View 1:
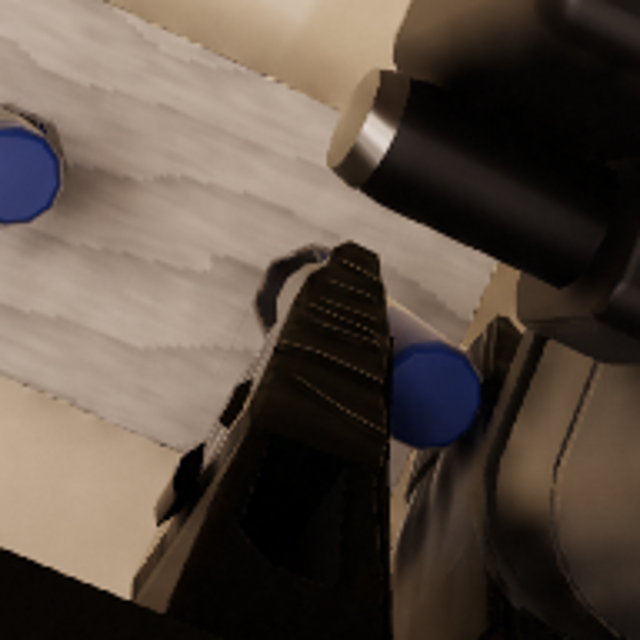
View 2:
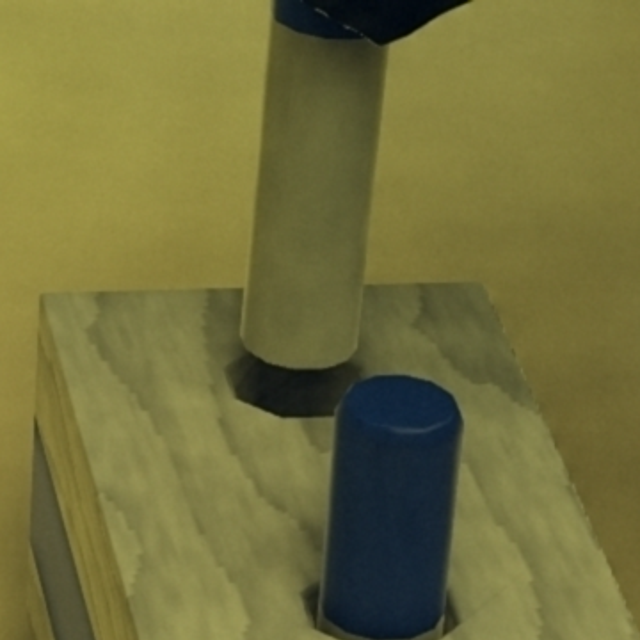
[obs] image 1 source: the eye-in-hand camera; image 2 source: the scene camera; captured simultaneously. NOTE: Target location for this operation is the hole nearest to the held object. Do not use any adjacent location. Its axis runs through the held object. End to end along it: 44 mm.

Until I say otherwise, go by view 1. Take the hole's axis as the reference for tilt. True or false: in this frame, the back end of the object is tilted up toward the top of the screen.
False

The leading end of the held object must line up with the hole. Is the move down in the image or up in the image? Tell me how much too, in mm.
0.0 mm

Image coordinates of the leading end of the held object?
(322, 307)

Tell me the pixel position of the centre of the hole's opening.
(312, 304)

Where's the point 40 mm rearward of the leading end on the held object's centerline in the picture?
(420, 388)

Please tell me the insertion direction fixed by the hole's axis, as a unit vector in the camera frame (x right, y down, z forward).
[-0.19, -0.03, 0.98]

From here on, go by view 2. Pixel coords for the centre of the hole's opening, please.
(298, 380)

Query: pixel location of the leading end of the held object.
(298, 345)

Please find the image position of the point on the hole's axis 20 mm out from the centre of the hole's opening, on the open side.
(317, 147)

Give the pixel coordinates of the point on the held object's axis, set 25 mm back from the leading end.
(328, 41)

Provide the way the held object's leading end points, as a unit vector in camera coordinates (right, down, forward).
[-0.12, 0.86, 0.50]

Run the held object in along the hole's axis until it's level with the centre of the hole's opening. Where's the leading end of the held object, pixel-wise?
(295, 377)

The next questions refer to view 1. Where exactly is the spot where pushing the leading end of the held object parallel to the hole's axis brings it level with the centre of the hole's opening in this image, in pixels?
(317, 304)

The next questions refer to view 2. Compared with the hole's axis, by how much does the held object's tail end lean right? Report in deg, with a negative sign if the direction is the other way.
1.1

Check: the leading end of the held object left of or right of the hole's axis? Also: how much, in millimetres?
Left, 0.3 mm

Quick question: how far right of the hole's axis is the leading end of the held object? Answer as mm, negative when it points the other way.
-0.3
